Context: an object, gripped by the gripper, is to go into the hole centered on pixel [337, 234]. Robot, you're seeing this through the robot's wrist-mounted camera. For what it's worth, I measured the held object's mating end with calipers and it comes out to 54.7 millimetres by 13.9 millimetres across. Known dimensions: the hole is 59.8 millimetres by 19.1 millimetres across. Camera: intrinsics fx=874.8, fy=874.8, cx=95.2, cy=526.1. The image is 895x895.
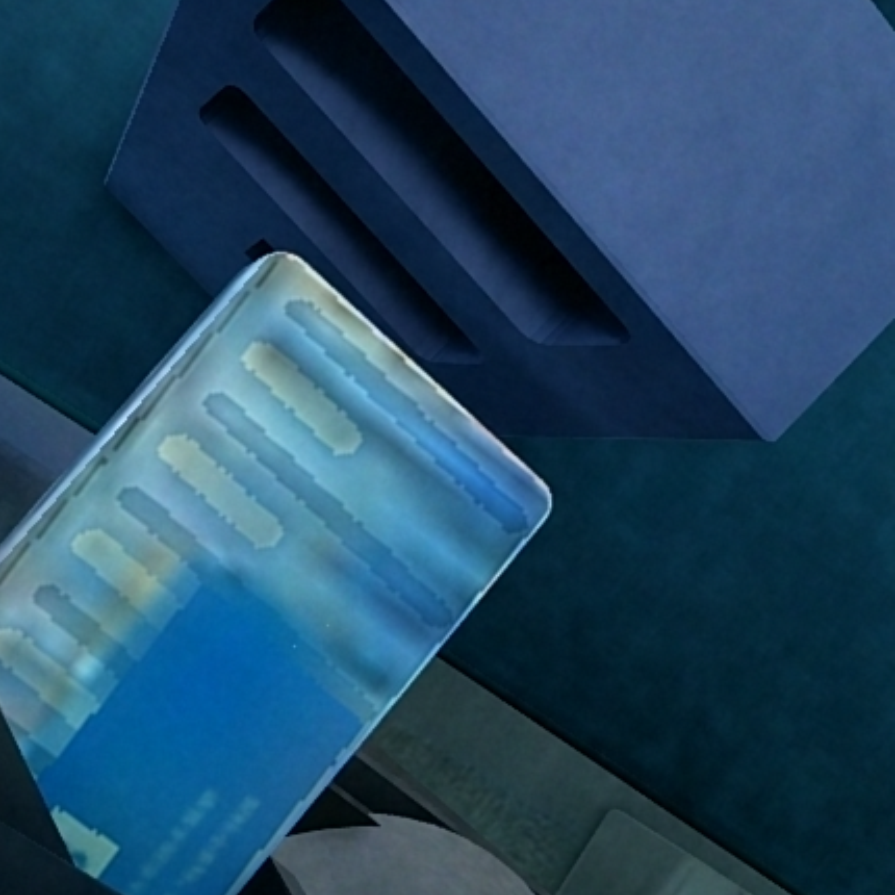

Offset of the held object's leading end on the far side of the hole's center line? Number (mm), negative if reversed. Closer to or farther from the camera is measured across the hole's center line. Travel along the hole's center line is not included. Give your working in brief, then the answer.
Leading end at x=402, y=369, hole at x=337, y=234
Gap along the axis ≈ 14.1 mm
Pushed straight in, it lands at x=471, y=298
Its miss has a component of 43.6 px toward the camera
Scale that way ≈ 2.93 px/mm
Offset = 43.6 / 2.93 = 14.9 mm
Final answer: -14.9
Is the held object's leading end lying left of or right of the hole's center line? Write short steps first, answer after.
Leading end at x=402, y=369, hole at x=337, y=234
Gap along the axis ≈ 14.1 mm
Pushed straight in, it lands at x=471, y=298
Its miss has a component of 139.8 px right
Scale that way ≈ 6.58 px/mm
Offset = 139.8 / 6.58 = 21.2 mm
Final answer: right
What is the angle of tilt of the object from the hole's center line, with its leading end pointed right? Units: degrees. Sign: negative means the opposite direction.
-3
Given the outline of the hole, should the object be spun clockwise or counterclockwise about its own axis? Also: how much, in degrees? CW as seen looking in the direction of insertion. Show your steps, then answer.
Across its leading end, its midline runs from x=268, y=249 to x=534, y=487
Matched to the hole, that would run from x=274, y=243 to x=523, y=487
So it's rolled about 6° counterclockwise
Final answer: clockwise, 6°
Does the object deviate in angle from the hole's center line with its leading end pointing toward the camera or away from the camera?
away
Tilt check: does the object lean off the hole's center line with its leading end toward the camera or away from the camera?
away
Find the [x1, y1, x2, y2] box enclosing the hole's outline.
[198, 89, 483, 363]
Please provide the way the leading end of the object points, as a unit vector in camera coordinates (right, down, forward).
[0.65, -0.76, 0.04]
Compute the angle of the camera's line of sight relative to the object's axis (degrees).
68°
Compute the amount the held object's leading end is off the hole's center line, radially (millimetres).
25.9 mm
